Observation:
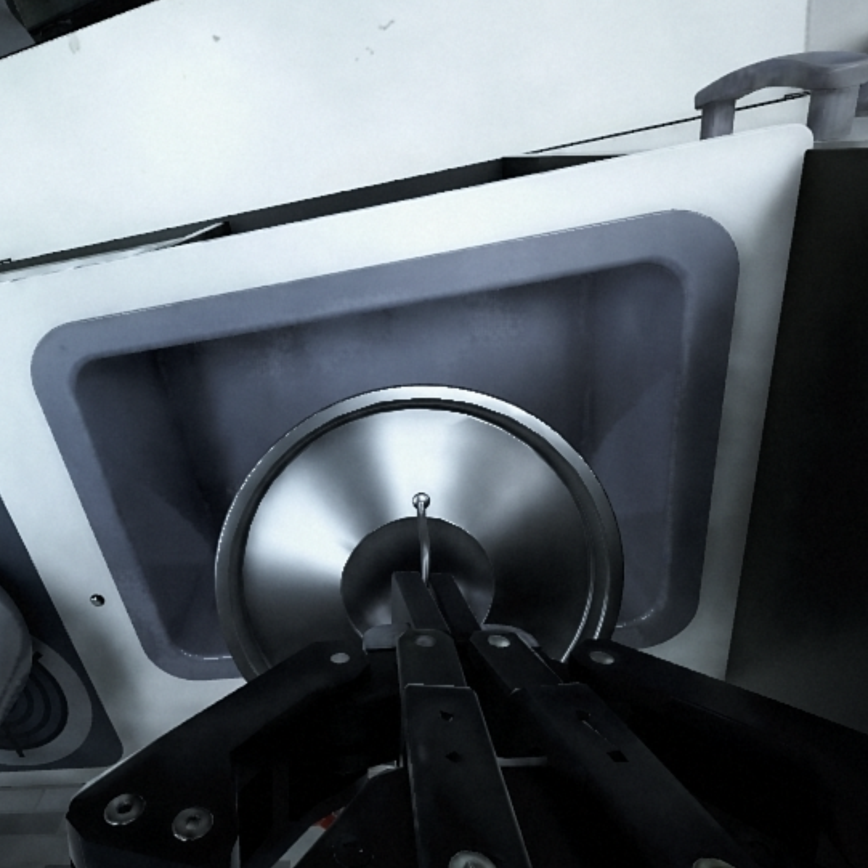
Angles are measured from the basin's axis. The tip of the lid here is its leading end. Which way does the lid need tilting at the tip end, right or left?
Right
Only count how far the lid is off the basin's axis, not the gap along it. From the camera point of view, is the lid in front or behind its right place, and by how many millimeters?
In front, 10.6 mm
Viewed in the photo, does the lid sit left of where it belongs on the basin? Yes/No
No
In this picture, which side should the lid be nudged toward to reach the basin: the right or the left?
It should be nudged toward the left.
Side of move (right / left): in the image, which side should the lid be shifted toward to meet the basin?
Left
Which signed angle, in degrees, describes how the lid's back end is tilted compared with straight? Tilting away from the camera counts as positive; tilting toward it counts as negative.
-15.1°
